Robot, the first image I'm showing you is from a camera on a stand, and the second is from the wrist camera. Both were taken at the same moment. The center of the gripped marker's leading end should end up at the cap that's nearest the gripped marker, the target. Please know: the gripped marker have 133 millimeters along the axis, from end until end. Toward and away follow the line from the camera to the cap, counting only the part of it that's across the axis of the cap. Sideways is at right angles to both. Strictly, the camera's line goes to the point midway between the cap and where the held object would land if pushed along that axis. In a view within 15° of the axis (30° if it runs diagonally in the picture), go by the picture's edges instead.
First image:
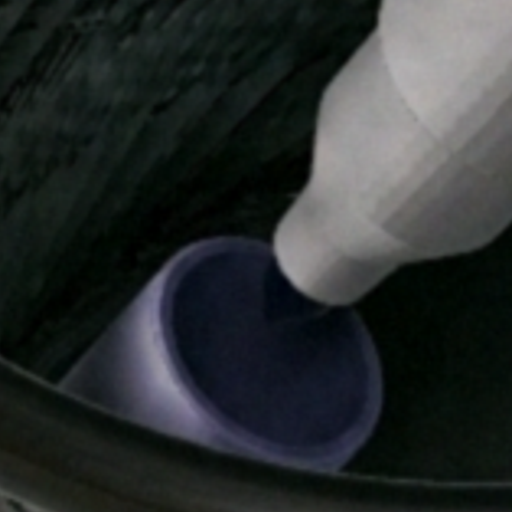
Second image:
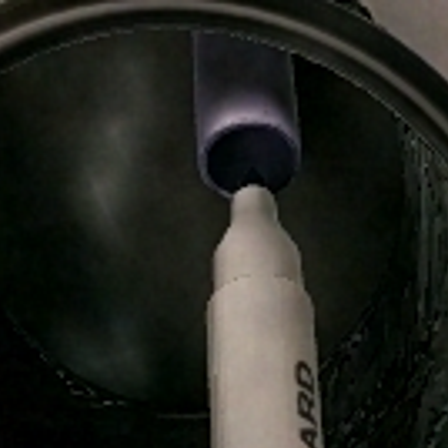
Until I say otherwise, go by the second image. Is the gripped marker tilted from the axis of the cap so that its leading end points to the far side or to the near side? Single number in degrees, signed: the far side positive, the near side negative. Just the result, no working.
1

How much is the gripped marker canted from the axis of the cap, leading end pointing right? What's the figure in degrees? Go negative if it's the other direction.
1

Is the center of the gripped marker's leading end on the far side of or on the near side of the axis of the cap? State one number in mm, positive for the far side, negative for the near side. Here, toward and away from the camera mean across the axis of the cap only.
-1.8

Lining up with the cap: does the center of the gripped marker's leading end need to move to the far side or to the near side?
far side
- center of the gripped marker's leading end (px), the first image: [272, 310]
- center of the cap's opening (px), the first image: [270, 348]
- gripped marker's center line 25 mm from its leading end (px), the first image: [487, 79]
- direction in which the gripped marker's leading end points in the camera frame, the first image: [-0.47, 0.49, 0.74]
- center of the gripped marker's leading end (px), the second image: [251, 171]
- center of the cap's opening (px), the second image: [249, 162]
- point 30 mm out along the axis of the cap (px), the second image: [261, 325]
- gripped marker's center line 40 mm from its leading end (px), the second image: [264, 392]
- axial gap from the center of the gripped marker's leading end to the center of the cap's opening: 3.5 mm
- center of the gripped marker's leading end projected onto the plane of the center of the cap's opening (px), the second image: [250, 152]
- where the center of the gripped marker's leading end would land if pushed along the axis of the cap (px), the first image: [243, 341]
